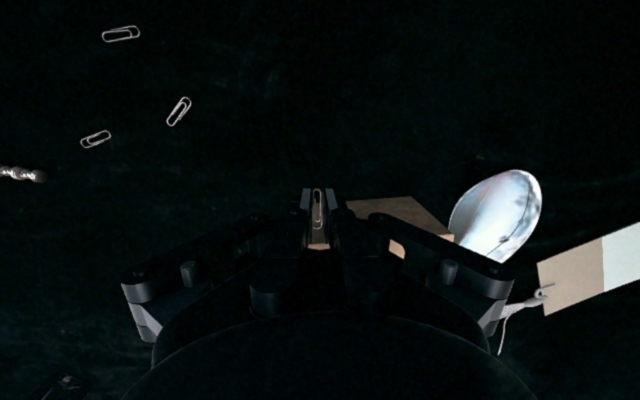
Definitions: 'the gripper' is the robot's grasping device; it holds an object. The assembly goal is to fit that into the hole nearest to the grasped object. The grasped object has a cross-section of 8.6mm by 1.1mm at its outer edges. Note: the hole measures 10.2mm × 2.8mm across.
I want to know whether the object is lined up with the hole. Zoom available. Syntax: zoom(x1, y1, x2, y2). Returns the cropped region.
zoom(260, 170, 360, 270)
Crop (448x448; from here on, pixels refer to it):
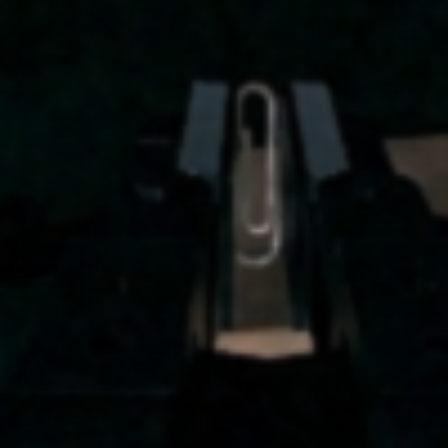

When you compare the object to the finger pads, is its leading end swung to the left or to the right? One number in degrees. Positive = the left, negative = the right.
2

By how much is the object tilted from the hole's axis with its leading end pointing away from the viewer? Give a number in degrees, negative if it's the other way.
-10

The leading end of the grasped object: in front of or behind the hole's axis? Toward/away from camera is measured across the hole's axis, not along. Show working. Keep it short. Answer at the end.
Leading end at [253, 265], hole at [257, 252]
Gap along the axis ≈ 1.4 mm
Pushed straight in, it lands at [254, 273]
Its miss has a component of 20.5 px toward the viewer
Scale that way ≈ 2.8 px/mm
Offset = 20.5 / 2.8 = 7.3 mm
Answer: In front

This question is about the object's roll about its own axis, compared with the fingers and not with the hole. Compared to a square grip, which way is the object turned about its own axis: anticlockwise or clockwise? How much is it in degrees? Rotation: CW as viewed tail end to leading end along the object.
Unclear from this view: probably between 34° clockwise and 5° anticlockwise. A closer look or another angle would help.

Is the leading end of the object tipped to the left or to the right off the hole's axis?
Left
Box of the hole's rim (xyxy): [226, 246, 288, 258]
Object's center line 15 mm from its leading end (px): [256, 173]
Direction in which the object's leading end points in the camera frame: [-0.03, 0.98, 0.17]
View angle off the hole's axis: 64°
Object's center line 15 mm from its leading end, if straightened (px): [245, 178]
